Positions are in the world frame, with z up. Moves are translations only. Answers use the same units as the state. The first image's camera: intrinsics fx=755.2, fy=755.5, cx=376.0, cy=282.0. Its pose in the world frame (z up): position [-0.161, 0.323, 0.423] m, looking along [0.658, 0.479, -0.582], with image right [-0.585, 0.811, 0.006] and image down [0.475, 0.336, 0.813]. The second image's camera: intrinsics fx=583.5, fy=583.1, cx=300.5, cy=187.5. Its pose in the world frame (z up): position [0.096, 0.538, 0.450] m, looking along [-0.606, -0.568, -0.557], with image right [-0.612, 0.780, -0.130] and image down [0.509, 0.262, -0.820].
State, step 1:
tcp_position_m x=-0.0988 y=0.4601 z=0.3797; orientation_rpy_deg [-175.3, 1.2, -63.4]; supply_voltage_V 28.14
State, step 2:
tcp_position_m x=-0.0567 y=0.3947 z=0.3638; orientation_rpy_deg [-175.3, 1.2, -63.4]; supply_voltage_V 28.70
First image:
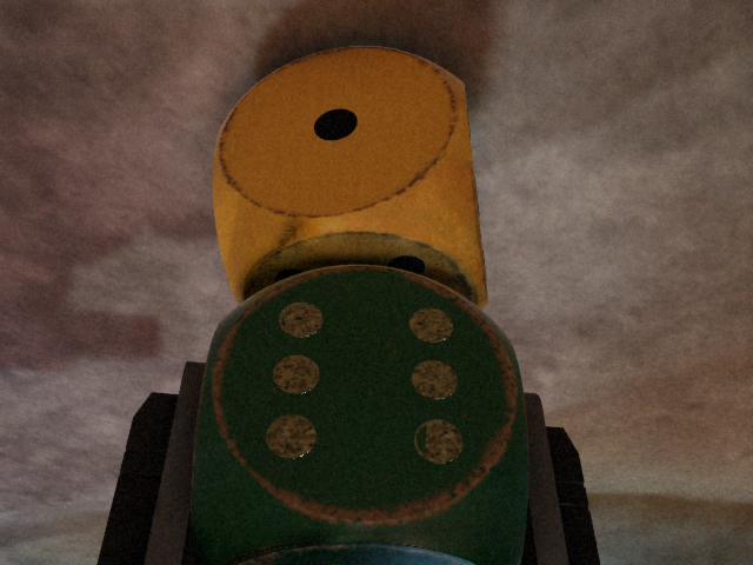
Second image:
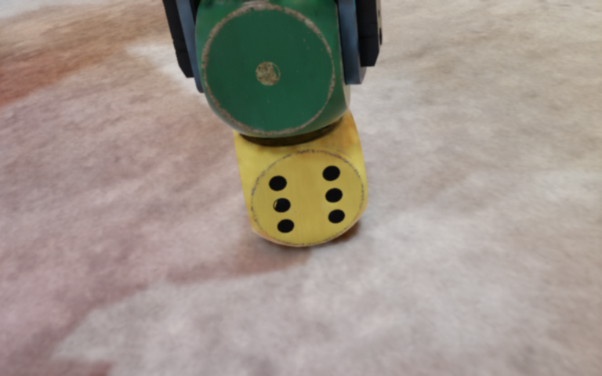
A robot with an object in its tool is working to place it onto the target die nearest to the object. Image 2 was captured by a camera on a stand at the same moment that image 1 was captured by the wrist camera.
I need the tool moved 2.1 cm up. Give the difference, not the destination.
x=0.0000 y=0.0000 z=0.0210
